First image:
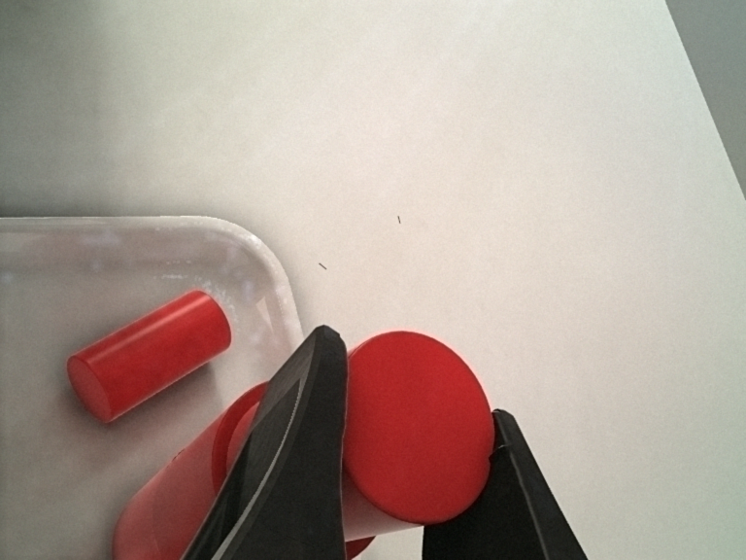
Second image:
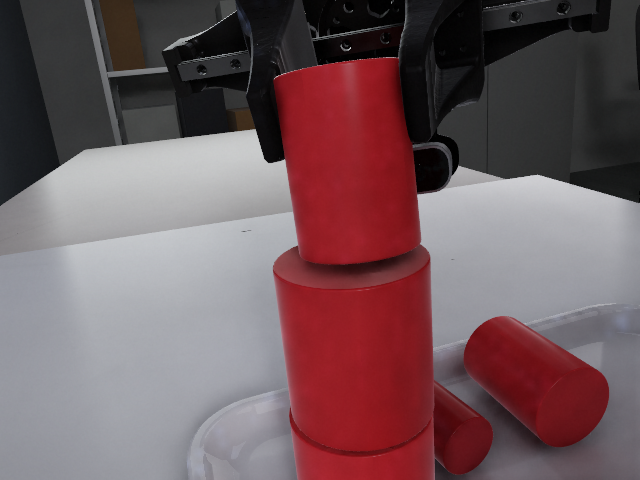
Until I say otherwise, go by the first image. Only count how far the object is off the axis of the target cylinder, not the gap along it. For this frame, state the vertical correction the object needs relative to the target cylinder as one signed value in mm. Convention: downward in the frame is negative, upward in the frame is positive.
+1.0 mm

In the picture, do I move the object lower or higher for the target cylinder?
Move it higher in the picture.

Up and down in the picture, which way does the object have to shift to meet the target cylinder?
Up

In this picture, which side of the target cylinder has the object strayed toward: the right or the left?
It has strayed toward the left.

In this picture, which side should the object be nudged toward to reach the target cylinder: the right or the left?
It should be nudged toward the right.

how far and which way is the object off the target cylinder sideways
3.0 mm left

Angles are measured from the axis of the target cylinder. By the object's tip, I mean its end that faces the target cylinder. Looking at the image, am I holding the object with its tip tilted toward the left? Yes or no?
Yes

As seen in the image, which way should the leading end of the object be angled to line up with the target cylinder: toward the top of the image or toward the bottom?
bottom
